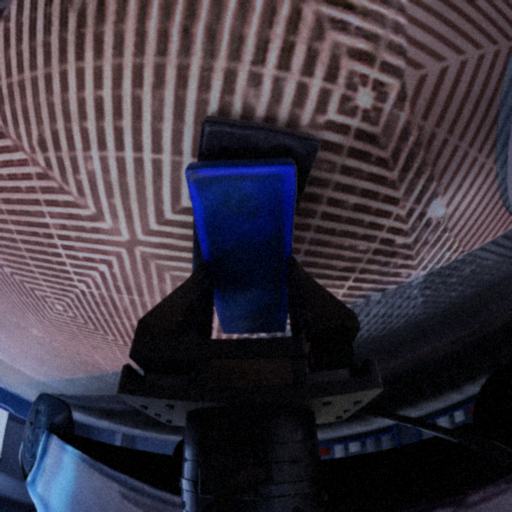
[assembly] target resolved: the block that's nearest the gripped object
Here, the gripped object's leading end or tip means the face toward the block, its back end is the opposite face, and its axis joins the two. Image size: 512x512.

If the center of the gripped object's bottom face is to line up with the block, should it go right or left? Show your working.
Leading end at [248, 262], block at [240, 233]
Gap along the axis ≈ 13.0 mm
Pushed straight on, it lands at [248, 248]
Its miss has a component of 8.4 px right
Scale that way ≈ 1.45 px/mm
Offset = 8.4 / 1.45 = 5.8 mm
Answer: Left

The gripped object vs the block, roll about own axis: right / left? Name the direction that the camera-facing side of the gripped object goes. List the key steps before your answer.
Across its leading end, its midline runs from [208, 263] to [289, 260]
Matched to the block, that would run from [207, 256] to [288, 267]
So it's rolled about 14° left
Answer: Left

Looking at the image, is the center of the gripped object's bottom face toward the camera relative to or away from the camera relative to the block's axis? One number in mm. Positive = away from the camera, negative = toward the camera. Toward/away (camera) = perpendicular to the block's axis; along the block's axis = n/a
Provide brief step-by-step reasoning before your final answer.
Leading end at [248, 262], block at [240, 233]
Gap along the axis ≈ 13.0 mm
Pushed straight on, it lands at [248, 248]
Its miss has a component of 14.8 px away from the camera
Scale that way ≈ 1.06 px/mm
Offset = 14.8 / 1.06 = 14.0 mm
Answer: 14.0

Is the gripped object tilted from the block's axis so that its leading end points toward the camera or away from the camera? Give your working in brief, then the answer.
Leading end at [248, 262]
10 mm back along its center line: [248, 272]
If it were straight, that would be at [248, 273]
The difference has a component of 0.9 px toward the camera
At about 1.0 px/mm, that's 0.9 / 1.0 = 0.9 mm
Its back end leans asin(0.9 / 10) = 5° that way, so its leading end points away from the camera
Answer: Away

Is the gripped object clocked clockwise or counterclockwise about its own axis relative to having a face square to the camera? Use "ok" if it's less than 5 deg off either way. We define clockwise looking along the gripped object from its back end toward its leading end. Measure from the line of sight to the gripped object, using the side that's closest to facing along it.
ok

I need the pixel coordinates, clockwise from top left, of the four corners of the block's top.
[200, 121], [322, 143], [264, 298], [191, 290]

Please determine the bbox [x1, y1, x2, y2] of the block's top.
[191, 121, 322, 298]
